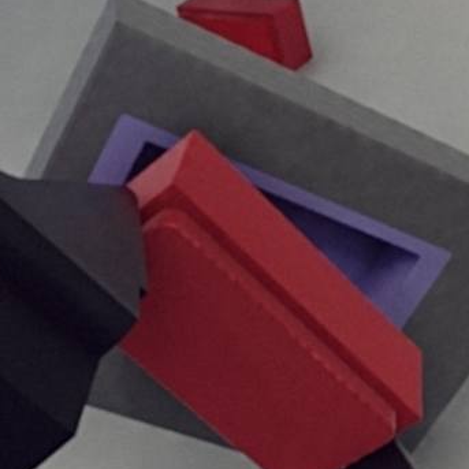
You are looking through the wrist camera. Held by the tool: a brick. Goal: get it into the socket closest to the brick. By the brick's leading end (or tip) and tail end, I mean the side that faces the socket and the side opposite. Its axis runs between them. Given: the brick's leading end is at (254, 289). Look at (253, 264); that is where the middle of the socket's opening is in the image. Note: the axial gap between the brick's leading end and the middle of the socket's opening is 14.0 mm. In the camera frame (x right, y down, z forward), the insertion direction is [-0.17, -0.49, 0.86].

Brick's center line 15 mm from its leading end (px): (242, 337)
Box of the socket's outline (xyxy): [75, 139, 421, 369]
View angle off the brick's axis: 37 degrees
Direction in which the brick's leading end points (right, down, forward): [0.11, -0.52, 0.85]
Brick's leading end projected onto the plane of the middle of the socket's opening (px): (244, 251)
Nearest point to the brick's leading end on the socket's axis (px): (263, 302)
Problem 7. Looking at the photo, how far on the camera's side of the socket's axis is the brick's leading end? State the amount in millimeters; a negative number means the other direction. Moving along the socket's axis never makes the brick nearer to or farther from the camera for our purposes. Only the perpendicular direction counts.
3.6
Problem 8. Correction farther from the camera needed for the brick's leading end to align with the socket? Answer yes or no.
Yes
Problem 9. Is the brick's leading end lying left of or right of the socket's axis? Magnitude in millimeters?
1.1 mm left
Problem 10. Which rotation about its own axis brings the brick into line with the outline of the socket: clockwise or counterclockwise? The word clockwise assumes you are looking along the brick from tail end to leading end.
Counterclockwise
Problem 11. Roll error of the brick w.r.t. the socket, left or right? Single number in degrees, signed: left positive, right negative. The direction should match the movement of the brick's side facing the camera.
-18
